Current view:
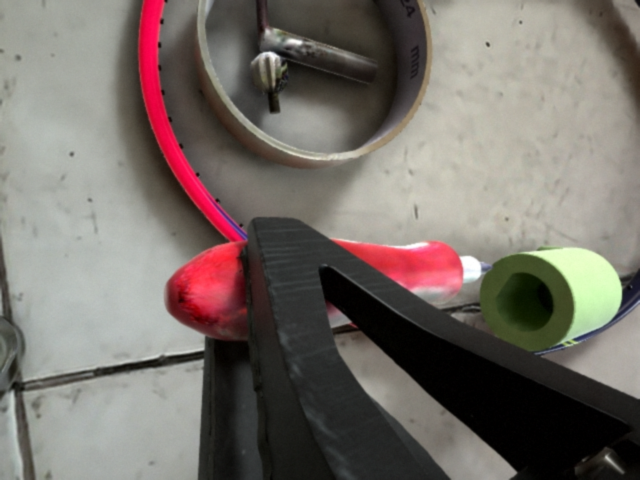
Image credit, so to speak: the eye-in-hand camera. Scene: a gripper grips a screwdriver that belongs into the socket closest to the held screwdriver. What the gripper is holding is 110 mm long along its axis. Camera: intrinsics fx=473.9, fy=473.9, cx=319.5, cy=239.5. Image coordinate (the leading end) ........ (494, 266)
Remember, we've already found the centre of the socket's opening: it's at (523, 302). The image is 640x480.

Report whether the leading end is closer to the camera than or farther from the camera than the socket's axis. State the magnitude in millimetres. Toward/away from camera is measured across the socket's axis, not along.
4.6 mm closer
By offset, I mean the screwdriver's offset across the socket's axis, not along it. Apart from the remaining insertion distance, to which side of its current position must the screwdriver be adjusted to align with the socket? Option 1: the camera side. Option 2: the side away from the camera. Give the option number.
2
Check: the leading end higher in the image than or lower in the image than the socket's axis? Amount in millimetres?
13.4 mm higher
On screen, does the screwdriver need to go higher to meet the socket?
No
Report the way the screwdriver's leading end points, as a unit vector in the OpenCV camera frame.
[0.76, -0.01, 0.65]
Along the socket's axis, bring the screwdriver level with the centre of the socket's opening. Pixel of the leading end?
(525, 262)
